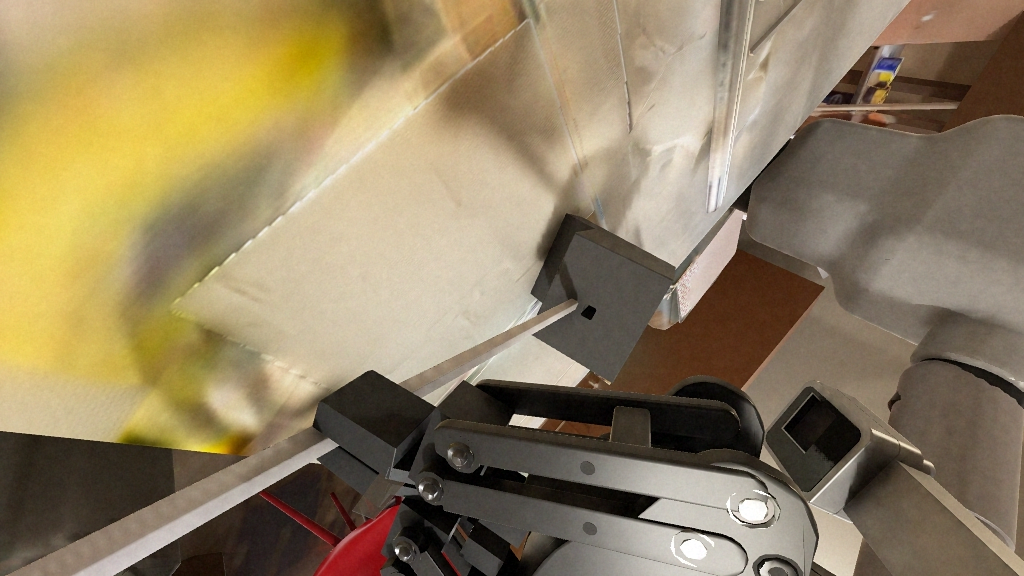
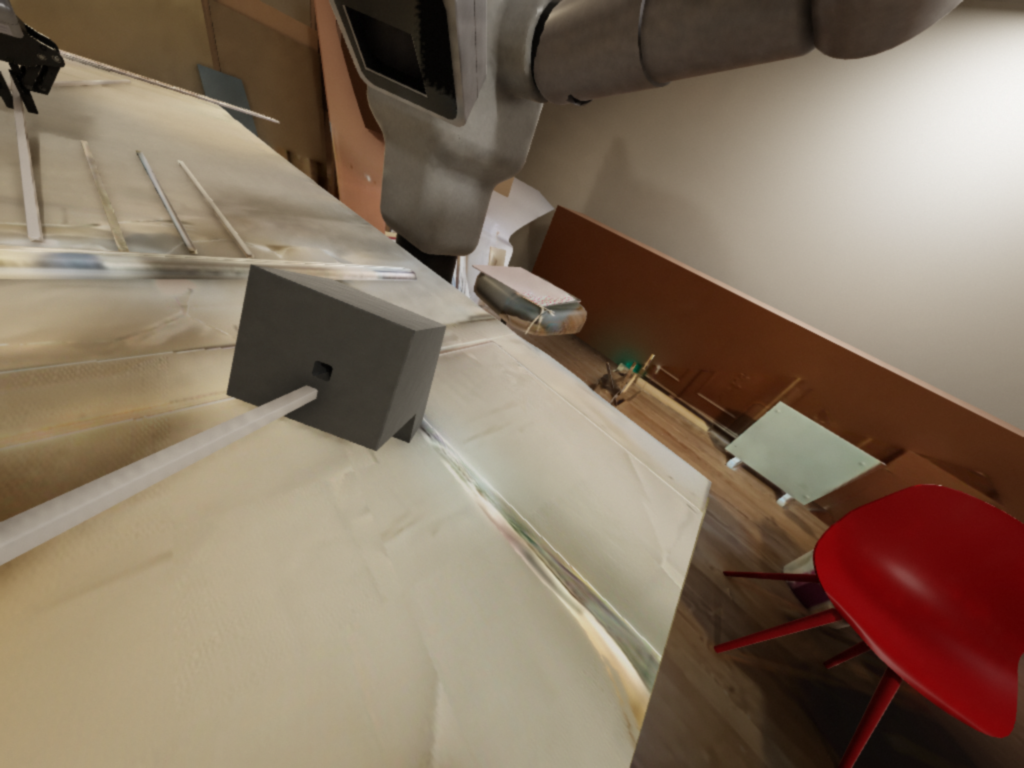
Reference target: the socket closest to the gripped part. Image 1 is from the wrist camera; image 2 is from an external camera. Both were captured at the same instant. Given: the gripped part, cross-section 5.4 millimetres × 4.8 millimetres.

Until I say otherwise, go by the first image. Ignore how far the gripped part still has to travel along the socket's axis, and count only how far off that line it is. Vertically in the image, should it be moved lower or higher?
Lower
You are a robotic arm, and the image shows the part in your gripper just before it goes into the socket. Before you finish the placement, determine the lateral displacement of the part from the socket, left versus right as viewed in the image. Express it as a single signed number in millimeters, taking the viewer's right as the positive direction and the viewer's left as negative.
-8 mm
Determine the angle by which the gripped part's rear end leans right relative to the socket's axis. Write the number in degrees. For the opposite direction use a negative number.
-5
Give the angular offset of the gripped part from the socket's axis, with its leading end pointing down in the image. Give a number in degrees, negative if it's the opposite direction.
+1
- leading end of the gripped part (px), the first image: (572, 304)
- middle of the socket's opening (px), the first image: (588, 312)
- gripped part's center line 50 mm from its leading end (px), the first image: (533, 325)
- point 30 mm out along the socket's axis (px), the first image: (574, 326)
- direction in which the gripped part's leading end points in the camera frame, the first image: [0.49, -0.15, 0.86]
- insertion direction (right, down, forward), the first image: [0.42, -0.18, 0.89]
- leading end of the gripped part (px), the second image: (310, 392)
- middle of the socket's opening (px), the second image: (322, 371)
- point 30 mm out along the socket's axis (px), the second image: (261, 388)
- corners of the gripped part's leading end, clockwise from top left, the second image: (305, 384), (317, 389), (315, 399), (303, 395)
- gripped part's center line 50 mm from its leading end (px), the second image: (175, 458)
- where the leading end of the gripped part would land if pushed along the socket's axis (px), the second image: (315, 390)
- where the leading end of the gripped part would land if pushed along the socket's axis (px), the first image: (574, 303)
